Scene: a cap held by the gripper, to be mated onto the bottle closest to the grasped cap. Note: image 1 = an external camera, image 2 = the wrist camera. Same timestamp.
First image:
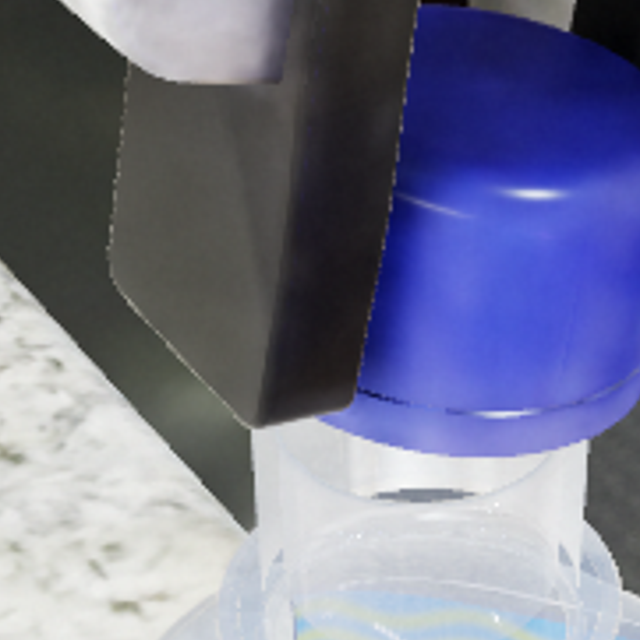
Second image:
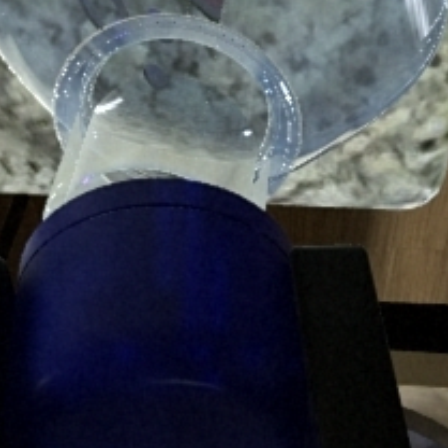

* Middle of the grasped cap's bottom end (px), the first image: (447, 339)
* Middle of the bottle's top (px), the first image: (423, 407)
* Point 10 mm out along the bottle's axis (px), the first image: (423, 307)
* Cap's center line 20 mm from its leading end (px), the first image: (487, 111)
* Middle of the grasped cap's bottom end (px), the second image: (160, 285)
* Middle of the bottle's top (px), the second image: (151, 243)
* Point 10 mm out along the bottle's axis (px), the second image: (136, 309)
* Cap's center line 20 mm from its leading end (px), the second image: (161, 438)
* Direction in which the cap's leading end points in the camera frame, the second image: [-0.03, -0.77, 0.63]
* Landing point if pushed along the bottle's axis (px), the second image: (168, 245)
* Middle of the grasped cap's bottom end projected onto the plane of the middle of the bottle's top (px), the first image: (447, 400)
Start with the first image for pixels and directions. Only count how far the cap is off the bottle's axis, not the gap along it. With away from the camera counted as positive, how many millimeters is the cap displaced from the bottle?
0.9 mm
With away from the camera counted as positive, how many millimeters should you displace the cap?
-0.9 mm
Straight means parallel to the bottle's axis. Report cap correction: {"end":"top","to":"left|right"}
{"end":"top","to":"left"}
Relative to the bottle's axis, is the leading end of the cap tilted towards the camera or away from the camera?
Towards
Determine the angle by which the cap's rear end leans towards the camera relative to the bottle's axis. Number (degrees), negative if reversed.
-5
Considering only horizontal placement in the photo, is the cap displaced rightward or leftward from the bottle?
It's displaced rightward.
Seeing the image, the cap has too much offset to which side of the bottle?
The right
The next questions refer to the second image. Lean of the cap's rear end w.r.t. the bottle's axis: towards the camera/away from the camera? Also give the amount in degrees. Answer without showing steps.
Towards, 2 degrees
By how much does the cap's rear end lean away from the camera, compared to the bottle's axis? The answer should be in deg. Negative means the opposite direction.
-2
